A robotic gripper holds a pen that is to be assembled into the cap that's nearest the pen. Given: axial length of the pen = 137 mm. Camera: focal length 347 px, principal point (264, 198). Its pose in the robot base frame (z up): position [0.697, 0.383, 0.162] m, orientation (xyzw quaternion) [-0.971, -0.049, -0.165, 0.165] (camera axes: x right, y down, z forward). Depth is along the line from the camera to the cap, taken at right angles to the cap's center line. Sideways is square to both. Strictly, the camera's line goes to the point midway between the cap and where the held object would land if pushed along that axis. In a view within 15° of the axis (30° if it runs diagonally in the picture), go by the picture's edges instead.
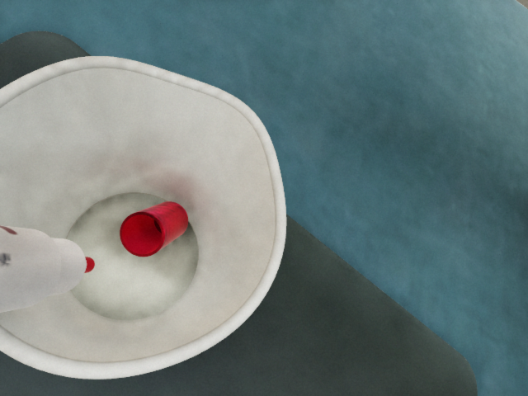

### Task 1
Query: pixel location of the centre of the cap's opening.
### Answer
(141, 234)
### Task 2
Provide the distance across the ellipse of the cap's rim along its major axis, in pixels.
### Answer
40 px
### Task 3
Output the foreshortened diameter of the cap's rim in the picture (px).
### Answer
38 px
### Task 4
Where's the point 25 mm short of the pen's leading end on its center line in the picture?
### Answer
(19, 267)
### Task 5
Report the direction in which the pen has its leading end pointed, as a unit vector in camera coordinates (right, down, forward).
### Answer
[0.02, 0.17, 0.99]
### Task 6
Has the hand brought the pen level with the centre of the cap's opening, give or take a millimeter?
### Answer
No
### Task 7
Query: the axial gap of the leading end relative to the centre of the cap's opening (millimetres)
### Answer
29.4 mm
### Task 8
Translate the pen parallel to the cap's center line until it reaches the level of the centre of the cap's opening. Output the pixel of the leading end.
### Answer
(136, 239)
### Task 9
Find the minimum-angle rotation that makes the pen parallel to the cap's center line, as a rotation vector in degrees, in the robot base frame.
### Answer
[14, -1, 5]
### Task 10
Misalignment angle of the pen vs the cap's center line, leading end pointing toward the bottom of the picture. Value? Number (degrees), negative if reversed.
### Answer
+13
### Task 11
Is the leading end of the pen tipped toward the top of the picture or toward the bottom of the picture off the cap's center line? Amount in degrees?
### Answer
Down, 13°
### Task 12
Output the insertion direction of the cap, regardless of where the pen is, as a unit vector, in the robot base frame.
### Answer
[0.33, 0.43, -0.84]
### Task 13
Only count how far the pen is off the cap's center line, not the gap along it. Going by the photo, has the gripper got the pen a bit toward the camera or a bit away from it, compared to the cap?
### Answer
A bit away from the camera, 2.5 mm.
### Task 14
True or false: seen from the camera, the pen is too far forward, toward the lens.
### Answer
False
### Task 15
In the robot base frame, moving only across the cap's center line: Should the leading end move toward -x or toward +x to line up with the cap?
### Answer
+x
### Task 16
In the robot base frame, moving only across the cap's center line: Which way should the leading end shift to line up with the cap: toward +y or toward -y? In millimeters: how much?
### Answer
+y, 1.5 mm
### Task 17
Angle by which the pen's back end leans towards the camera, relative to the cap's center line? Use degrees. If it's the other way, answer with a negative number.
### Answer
+9
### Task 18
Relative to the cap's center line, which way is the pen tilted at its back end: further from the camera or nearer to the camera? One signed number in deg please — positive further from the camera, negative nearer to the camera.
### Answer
-9
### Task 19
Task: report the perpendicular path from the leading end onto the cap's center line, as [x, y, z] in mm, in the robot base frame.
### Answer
[1.5, 1.5, 1.4]
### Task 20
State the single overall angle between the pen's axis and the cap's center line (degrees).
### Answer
15°
